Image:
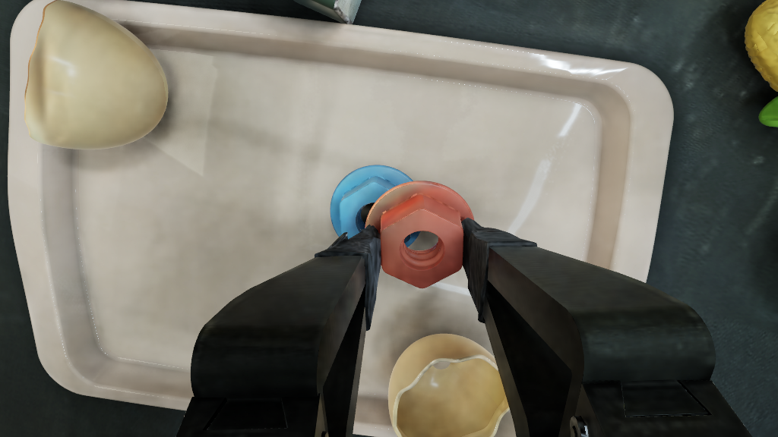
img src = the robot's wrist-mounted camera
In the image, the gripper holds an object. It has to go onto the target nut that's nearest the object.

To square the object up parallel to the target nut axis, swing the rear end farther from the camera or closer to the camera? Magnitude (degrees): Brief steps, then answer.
If it were straight, the object would be seen about 17° from end-on
It's seen about 27° from end-on
Its rear end leans 27 - 17 = 10° farther from the camera, so its leading end points closer to the camera
Final answer: closer, 10°
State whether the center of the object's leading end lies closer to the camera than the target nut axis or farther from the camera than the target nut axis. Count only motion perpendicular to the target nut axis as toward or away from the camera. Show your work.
Leading end at [419, 230], target nut at [374, 221]
Gap along the axis ≈ 10.3 mm
Pushed straight on, it lands at [419, 221]
Its miss has a component of 5.3 px closer to the camera
Scale that way ≈ 2.85 px/mm
Offset = 5.3 / 2.85 = 1.9 mm
Final answer: closer
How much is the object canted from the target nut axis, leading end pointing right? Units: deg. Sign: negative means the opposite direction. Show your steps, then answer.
Leading end at [419, 230]
10 mm back along its center line: [421, 245]
If it were straight, that would be at [420, 240]
The difference has a component of 2.1 px right
At about 3.38 px/mm, that's 2.1 / 3.38 = 0.6 mm
Its rear end leans asin(0.6 / 10) = 3° that way, so its leading end points left
Final answer: -3
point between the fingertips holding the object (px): [419, 235]
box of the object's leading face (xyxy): [365, 179, 474, 276]
